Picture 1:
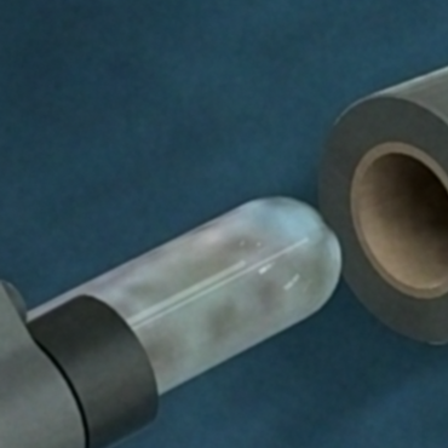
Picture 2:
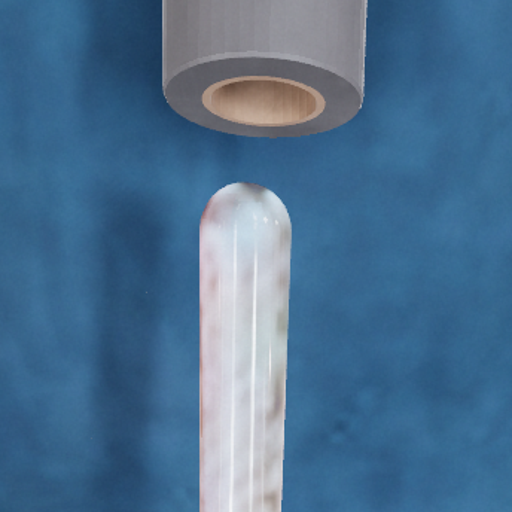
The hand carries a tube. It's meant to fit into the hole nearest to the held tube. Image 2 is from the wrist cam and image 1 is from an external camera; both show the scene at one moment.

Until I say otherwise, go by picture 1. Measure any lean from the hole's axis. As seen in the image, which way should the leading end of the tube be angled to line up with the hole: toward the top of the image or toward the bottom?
bottom
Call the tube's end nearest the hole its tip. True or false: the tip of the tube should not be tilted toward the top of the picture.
True
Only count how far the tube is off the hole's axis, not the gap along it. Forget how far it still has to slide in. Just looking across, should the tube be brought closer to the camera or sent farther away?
closer
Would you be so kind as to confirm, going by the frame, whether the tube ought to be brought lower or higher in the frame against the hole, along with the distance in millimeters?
Lower, 2.0 mm
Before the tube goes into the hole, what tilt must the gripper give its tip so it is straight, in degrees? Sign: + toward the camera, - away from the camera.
-7°
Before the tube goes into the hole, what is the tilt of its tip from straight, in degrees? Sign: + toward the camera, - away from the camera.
+7°
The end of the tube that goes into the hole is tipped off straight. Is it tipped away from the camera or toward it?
toward
